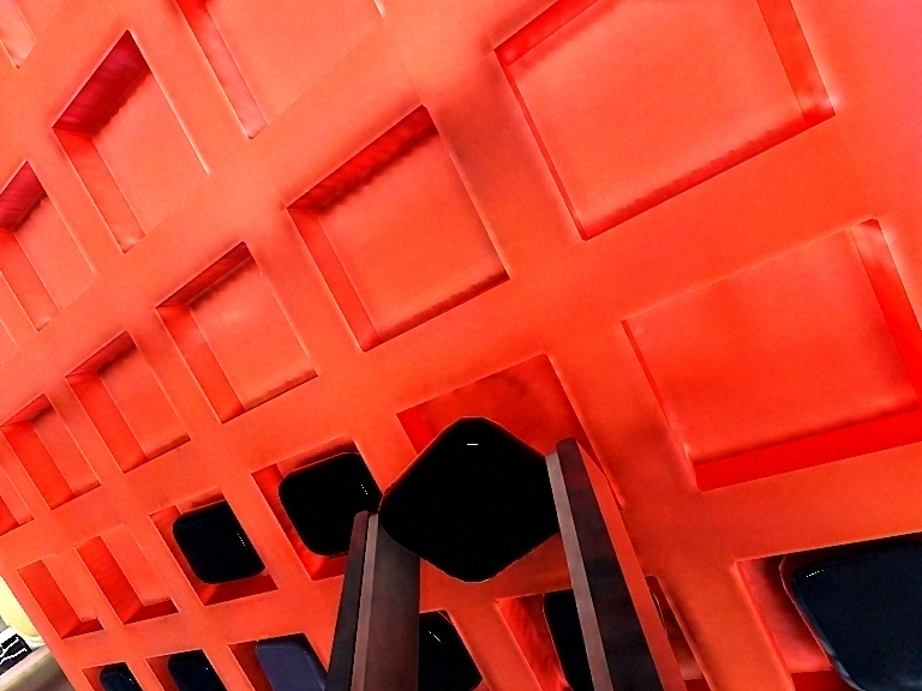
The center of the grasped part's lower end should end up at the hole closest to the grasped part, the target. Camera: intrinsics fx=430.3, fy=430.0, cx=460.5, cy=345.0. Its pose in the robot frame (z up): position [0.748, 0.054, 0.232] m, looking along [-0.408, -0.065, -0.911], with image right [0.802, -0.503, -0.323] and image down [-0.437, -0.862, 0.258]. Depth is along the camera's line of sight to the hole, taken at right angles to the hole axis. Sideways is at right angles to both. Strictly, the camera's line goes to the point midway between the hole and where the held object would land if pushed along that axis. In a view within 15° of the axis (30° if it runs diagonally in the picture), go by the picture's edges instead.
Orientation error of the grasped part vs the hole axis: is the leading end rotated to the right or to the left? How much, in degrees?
12° left

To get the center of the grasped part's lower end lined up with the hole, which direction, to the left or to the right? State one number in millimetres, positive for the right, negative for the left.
2.6

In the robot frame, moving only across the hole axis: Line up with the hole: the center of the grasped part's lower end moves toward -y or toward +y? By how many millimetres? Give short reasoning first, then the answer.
Move to the right ≈ 2.6 mm, along [0.59, -0.81, 0.00]
Move away from the viewer ≈ 1.8 mm, along [-0.81, -0.59, 0.00]
y: 2.6 × -0.81 + 1.8 × -0.59 = -3.2 mm
So: 3.2 mm -y

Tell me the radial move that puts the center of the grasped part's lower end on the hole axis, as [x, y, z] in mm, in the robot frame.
[0.0, -3.2, 0.0]

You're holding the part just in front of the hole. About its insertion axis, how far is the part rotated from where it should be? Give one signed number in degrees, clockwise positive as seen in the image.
-23°

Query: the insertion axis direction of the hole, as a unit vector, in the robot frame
[0.00, 0.00, -1.00]

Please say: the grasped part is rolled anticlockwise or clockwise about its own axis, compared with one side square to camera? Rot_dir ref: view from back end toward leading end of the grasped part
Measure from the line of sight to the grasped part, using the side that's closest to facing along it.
clockwise

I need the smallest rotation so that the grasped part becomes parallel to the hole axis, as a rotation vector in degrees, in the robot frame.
[-14, -2, 0]

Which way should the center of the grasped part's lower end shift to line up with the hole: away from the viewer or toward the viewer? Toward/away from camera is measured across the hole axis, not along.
away

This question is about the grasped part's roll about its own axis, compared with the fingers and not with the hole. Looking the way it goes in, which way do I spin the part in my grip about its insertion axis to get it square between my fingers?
Clockwise

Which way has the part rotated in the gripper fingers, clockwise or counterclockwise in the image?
Counterclockwise

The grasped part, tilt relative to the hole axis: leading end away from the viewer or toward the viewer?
toward

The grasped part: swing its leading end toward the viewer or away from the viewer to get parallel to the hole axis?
away

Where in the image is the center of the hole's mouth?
[502, 458]

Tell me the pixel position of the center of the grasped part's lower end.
[475, 489]

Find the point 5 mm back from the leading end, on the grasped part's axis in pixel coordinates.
[472, 505]

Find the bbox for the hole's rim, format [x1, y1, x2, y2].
[395, 351, 623, 546]

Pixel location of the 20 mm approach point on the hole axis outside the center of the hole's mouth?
[482, 499]

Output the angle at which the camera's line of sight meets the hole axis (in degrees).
33

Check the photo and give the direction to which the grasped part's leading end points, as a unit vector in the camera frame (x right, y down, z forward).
[0.16, -0.44, 0.88]

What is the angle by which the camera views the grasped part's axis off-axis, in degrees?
45

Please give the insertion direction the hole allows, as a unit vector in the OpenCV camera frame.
[0.32, -0.26, 0.91]

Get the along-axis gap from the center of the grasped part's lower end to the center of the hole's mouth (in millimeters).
20.6

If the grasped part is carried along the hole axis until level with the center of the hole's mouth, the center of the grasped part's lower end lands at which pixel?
[496, 449]

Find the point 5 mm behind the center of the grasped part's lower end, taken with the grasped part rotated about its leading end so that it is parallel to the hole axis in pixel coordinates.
[469, 502]
